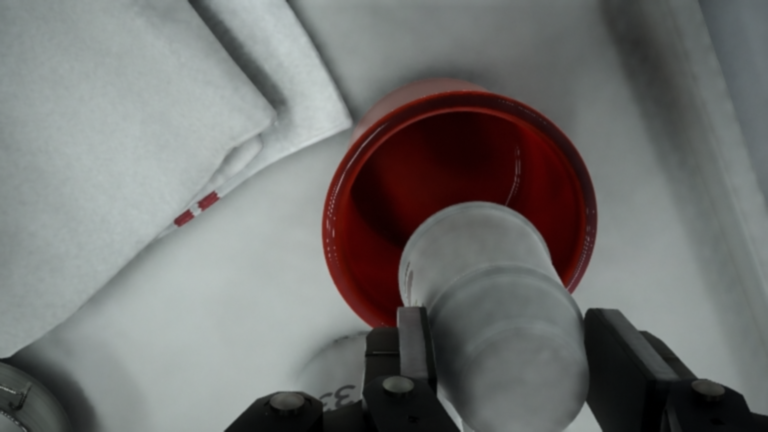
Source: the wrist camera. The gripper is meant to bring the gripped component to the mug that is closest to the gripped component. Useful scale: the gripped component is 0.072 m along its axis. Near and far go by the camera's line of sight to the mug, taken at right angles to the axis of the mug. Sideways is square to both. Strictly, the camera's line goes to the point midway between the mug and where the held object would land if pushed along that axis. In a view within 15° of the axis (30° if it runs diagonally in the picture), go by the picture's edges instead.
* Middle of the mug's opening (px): (458, 231)
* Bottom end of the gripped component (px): (474, 275)
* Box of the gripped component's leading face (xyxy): [398, 201, 550, 345]
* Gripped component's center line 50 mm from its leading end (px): (504, 346)
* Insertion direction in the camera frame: [-0.04, -0.32, 0.95]
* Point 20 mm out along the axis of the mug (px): (467, 253)
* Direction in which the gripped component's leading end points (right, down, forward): [-0.02, -0.25, 0.97]
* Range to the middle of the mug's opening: 23.9 cm
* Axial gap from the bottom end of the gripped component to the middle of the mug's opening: 26 mm
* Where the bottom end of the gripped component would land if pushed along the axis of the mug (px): (462, 244)
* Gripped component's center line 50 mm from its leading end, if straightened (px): (508, 360)

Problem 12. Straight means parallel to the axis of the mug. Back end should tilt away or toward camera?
away

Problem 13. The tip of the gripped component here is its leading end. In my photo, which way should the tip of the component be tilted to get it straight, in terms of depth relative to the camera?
Toward the camera

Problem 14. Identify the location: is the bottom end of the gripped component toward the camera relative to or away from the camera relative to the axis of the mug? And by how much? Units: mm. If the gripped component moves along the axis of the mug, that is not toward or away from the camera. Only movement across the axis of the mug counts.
Away, 5 mm
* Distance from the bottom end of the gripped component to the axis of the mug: 5 mm
